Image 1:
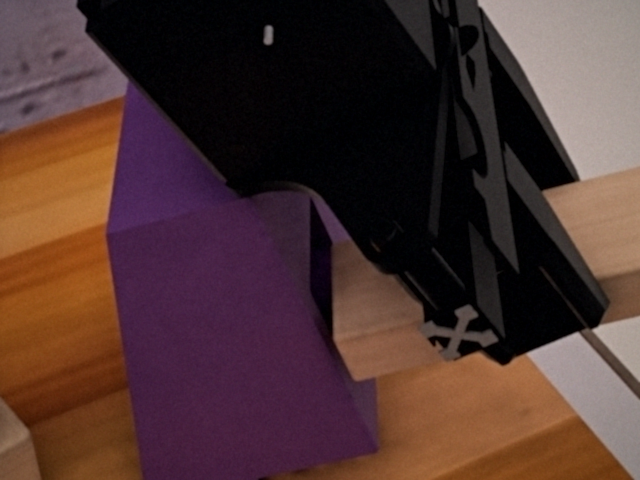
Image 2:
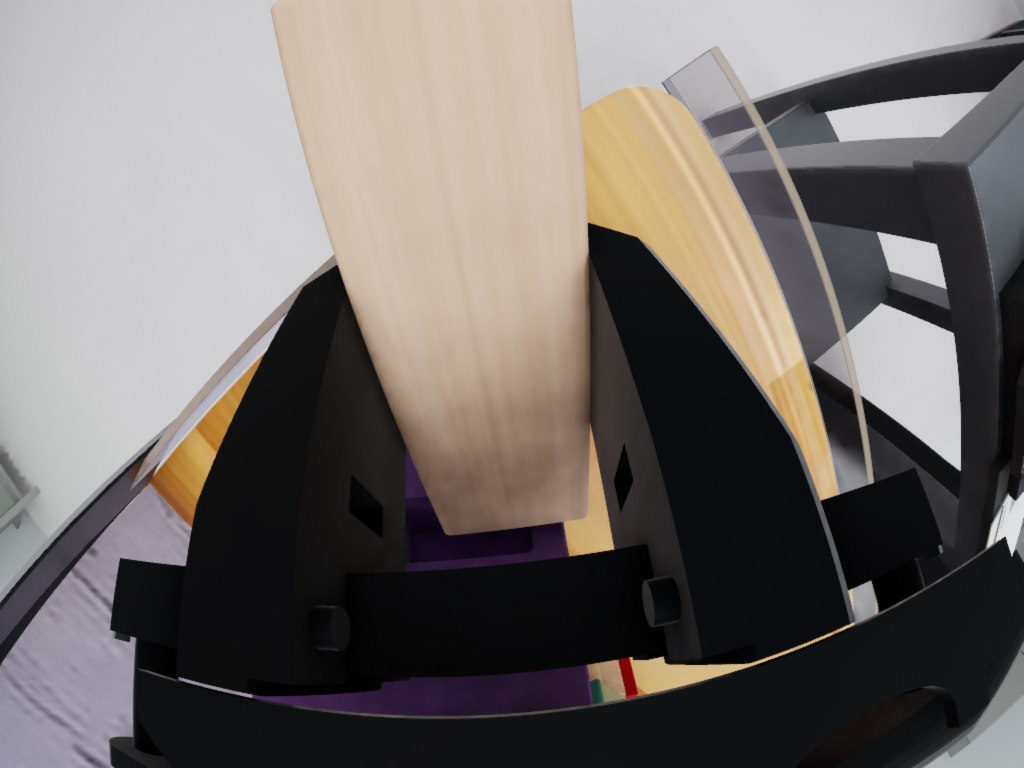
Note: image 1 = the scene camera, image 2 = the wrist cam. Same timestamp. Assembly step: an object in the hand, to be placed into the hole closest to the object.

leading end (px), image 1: (341, 311)
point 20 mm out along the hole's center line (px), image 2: (436, 467)
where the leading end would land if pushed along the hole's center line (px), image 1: (326, 315)
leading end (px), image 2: (513, 499)
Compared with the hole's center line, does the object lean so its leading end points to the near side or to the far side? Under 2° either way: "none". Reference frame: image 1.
none
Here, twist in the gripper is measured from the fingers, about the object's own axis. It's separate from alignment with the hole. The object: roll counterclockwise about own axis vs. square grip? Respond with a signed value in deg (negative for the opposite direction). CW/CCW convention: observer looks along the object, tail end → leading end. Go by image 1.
+1
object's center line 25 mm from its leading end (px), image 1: (453, 285)
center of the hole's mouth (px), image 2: (458, 524)
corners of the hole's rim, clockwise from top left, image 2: (393, 499), (525, 485), (533, 551), (386, 563)
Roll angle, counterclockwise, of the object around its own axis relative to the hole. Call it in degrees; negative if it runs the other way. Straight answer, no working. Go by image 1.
0
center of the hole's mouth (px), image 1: (322, 266)
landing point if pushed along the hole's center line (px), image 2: (515, 508)
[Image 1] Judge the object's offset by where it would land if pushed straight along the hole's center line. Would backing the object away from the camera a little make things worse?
No
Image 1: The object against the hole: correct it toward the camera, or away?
away
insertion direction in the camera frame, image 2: [0.10, 0.75, 0.65]
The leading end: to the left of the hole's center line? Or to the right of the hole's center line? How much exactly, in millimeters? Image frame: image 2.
12.6 mm right
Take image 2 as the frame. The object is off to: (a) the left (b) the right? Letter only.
b
